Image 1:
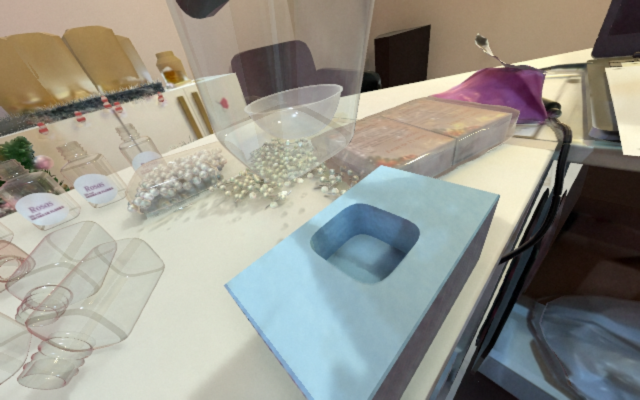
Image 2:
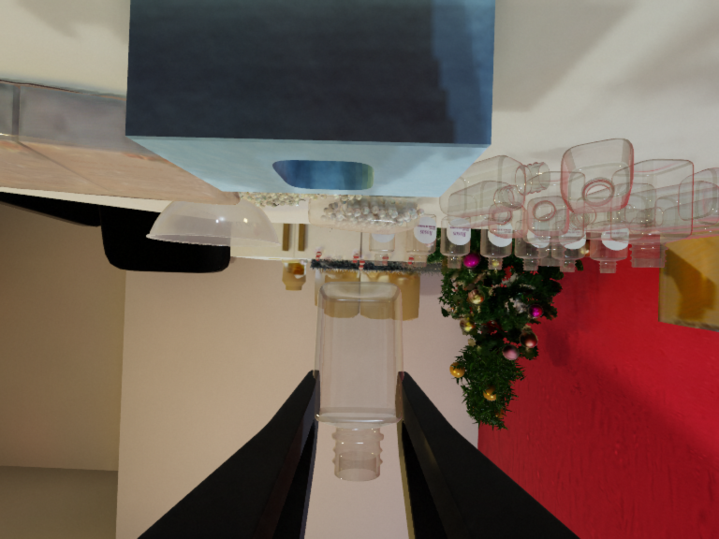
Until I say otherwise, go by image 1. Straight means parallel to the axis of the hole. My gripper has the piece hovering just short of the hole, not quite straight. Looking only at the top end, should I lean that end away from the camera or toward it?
Away from the camera.
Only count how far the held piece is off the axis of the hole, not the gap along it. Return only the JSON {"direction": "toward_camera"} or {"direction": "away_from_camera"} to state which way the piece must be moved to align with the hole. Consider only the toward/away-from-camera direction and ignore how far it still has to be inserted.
{"direction": "toward_camera"}
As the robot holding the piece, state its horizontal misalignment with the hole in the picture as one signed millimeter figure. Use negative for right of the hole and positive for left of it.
+17.4 mm
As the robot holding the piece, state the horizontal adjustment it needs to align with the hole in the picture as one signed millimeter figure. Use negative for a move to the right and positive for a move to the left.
-17.4 mm
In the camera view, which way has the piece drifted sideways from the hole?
To the left
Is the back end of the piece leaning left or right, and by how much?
Right, 10.5°
